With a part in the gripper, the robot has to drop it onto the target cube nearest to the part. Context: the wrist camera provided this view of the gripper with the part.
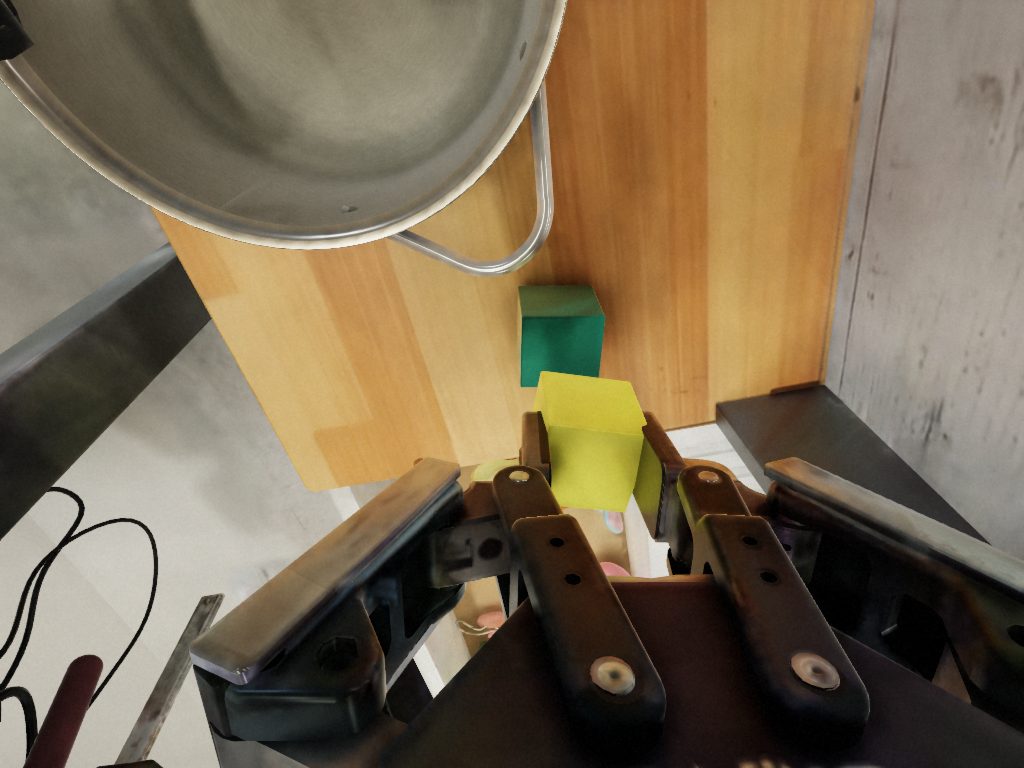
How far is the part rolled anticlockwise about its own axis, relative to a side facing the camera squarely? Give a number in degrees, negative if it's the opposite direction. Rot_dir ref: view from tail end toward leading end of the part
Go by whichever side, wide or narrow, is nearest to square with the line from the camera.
-23
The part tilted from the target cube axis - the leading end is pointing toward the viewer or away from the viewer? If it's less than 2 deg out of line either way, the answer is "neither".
neither
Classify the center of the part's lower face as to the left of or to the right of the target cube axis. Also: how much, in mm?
right, 0.1 mm
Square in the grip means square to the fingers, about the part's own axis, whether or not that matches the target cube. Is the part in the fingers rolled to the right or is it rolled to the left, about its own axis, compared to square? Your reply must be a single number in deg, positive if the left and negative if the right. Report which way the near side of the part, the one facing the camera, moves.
-8
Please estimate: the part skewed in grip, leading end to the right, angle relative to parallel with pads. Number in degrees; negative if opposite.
1
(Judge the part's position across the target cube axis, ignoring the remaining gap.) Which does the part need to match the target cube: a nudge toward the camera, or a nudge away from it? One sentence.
It needs a nudge toward the camera.
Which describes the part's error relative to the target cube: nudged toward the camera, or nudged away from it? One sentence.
It's nudged away from the camera.
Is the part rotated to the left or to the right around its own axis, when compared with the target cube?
right
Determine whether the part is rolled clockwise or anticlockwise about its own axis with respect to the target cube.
clockwise
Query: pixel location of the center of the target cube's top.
(561, 353)
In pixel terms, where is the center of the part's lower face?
(576, 412)
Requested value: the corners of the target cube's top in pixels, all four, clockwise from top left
(521, 316), (606, 315), (598, 387), (520, 388)
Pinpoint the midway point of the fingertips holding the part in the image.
(584, 435)
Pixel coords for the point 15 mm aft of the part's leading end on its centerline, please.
(582, 440)
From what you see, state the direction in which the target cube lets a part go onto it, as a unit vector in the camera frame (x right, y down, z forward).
[-0.04, -0.53, 0.85]
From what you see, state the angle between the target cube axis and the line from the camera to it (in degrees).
30 deg
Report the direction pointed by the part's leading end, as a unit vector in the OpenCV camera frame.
[-0.03, -0.53, 0.85]
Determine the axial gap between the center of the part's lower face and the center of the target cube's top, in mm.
26.7 mm
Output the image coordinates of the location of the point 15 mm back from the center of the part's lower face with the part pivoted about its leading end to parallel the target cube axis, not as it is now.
(582, 441)
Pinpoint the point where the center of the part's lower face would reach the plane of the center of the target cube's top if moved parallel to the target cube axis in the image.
(565, 370)
